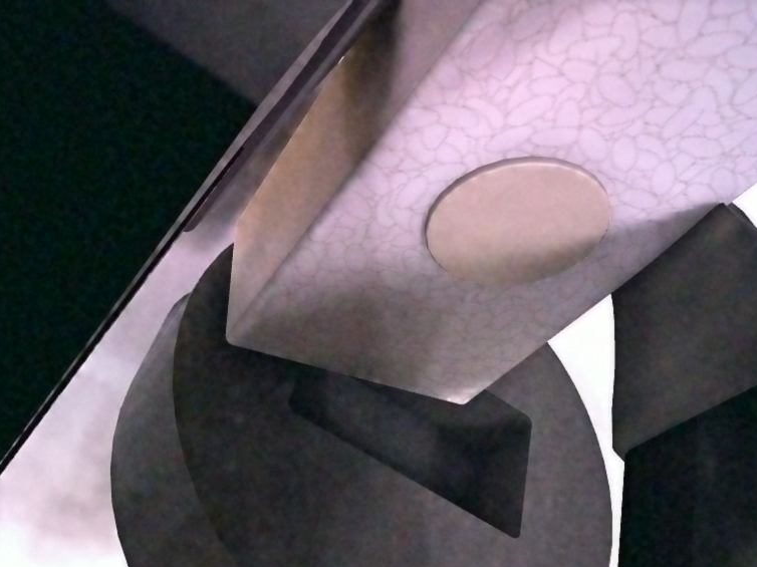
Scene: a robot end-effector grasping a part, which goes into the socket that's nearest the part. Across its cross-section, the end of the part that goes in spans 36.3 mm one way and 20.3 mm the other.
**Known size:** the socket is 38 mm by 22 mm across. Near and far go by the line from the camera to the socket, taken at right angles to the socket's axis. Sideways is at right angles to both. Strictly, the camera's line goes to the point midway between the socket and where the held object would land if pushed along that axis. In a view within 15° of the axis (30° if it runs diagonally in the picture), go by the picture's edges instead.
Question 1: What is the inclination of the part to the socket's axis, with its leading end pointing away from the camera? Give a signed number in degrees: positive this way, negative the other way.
1
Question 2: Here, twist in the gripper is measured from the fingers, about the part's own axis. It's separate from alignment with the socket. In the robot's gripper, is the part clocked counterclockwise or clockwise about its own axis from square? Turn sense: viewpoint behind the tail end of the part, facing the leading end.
Counterclockwise
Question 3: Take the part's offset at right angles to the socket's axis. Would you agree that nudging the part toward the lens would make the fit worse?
Yes
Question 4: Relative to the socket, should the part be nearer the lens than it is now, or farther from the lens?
Farther
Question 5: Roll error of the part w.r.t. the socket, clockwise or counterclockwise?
Counterclockwise
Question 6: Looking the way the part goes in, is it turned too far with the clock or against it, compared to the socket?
Against it
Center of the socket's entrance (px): (422, 413)
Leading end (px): (350, 317)
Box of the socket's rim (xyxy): [285, 293, 532, 541]
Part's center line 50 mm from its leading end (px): (598, 53)
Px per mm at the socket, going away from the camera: 5.0
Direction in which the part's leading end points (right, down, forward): [-0.51, 0.54, 0.67]
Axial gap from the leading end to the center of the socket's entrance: 4.0 mm
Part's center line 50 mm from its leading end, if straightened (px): (603, 51)
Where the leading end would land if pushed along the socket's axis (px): (336, 331)
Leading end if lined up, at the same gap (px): (438, 400)
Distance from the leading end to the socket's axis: 17.0 mm
